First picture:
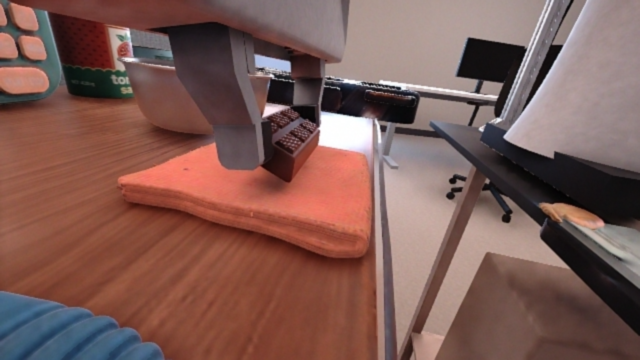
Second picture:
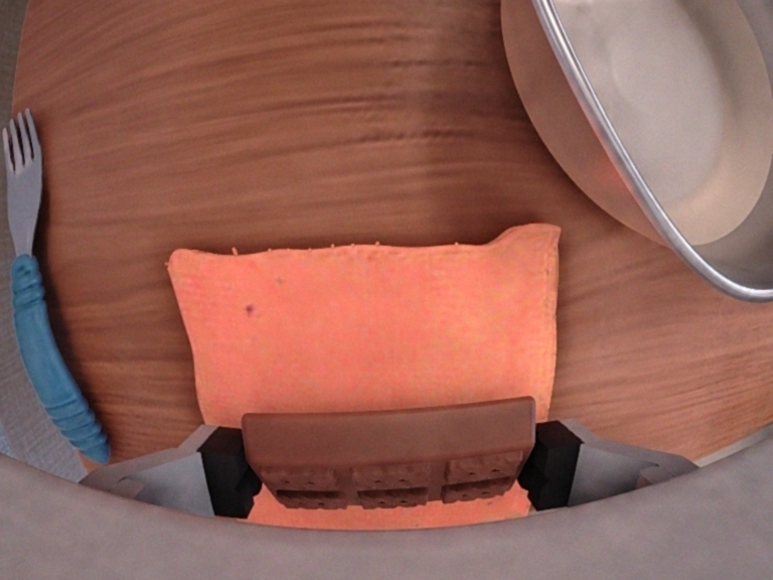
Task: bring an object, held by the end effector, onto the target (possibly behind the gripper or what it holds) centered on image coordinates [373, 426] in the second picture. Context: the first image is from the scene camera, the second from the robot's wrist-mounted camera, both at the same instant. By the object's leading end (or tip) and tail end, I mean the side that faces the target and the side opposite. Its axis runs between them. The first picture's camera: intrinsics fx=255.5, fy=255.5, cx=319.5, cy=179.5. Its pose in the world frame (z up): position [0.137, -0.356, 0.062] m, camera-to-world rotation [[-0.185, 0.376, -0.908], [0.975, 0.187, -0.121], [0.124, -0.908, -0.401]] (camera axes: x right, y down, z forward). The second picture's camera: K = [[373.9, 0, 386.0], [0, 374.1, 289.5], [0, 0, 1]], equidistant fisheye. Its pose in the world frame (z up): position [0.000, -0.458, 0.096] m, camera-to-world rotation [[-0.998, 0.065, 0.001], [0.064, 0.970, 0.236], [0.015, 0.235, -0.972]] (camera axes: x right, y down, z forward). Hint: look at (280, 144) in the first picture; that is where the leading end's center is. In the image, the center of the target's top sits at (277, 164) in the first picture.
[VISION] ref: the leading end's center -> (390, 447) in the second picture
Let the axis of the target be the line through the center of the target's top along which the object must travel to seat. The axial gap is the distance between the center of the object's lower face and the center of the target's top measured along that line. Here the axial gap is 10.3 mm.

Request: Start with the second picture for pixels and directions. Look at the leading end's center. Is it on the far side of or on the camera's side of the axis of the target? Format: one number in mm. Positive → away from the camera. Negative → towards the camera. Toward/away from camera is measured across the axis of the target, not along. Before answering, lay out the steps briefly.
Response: The second picture: leading end at (390, 447), target at (373, 426)
The first picture: leading end at (280, 144), target at (277, 164)
Let g be the gap along the axis, d the offset away from the second picture's camera, and s the offset to the right in the second picture
s ≈ 4.5 mm
In the second picture it looks 5.2 mm out along the axis: 0.57 g + 0.82 d - 0.03 s = 5.2
In the first picture it looks 11.2 mm out along the axis: 0.93 g - 0.13 d + 0.33 s = 11.2
Solving: g = 10.4 mm, d = -0.7 mm
So: -0.7

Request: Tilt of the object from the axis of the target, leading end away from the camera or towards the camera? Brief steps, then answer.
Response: If it were straight, the object would be seen about 38° from end-on
It's seen about 61° from end-on
Its tail end leans 61 - 38 = 23° away from the camera, so its leading end points towards the camera
So: towards

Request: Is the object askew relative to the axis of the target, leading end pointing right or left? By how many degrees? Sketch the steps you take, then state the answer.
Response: Leading end at (390, 447)
10 mm back along its center line: (392, 482)
If it were straight, that would be at (391, 472)
The difference has a component of 0.9 px right
At about 4.28 px/mm, that's 0.9 / 4.28 = 0.2 mm
Its tail end leans asin(0.2 / 10) = 1° that way, so its leading end points left
So: 1 degree left

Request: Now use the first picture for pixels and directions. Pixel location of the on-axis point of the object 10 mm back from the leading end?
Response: (288, 129)

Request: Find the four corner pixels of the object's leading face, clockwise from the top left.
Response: (222, 143), (274, 118), (317, 145), (289, 184)

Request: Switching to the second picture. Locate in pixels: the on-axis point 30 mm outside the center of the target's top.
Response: (371, 503)

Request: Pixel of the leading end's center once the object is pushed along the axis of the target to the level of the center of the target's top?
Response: (389, 424)

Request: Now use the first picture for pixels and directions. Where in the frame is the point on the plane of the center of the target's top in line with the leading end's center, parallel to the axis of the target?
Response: (279, 161)

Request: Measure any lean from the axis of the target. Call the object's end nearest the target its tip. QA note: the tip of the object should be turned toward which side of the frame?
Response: Right

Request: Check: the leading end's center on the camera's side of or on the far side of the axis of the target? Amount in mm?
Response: 4.4 mm to the far side

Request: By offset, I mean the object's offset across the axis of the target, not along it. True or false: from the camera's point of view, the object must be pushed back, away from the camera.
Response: False
